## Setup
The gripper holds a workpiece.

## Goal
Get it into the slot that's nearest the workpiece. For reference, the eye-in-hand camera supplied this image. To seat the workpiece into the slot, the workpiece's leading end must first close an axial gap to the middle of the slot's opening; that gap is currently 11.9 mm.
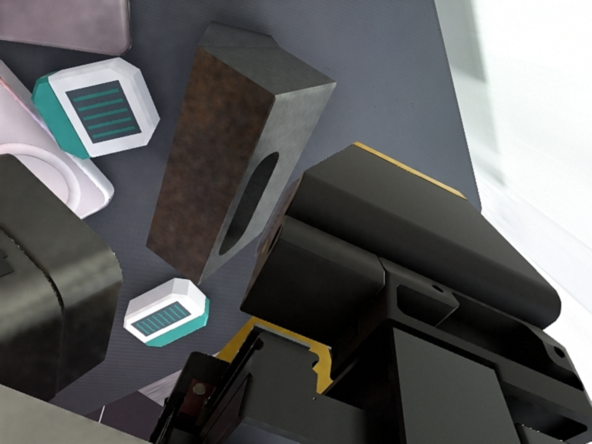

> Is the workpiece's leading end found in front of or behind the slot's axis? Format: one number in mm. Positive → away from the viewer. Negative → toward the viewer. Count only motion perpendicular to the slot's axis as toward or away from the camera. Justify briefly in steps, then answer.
Leading end at (274, 215), slot at (247, 206)
Gap along the axis ≈ 11.9 mm
Pushed straight in, it lands at (251, 199)
Its miss has a component of 1.2 px toward the viewer
Scale that way ≈ 0.64 px/mm
Offset = 1.2 / 0.64 = 1.9 mm
Final answer: -1.9

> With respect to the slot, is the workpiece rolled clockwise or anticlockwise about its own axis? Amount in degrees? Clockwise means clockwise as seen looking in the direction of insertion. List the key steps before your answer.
Across its leading end, its midline runs from (257, 247) to (293, 177)
Matched to the slot, that would run from (257, 248) to (293, 177)
So it's rolled about 1° anticlockwise
Final answer: 1 deg anticlockwise

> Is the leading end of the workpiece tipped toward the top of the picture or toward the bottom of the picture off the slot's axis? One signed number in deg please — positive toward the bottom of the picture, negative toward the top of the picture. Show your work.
Leading end at (274, 215)
10 mm back along its center line: (292, 229)
If it were straight, that would be at (293, 229)
The difference has a component of 0.6 px toward the bottom of the picture
At about 2.41 px/mm, that's 0.6 / 2.41 = 0.2 mm
Its back end leans asin(0.2 / 10) = 1° that way, so its leading end points toward the top of the picture
Final answer: -1

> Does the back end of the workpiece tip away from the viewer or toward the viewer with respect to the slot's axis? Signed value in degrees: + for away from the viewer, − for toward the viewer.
-2

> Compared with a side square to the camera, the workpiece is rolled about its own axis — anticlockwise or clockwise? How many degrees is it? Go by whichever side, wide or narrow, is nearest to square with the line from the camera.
36 deg anticlockwise

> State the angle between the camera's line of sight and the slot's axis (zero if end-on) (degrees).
74

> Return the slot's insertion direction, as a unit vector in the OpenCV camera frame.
[-0.81, -0.57, 0.14]

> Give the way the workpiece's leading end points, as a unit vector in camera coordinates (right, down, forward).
[-0.80, -0.58, 0.17]
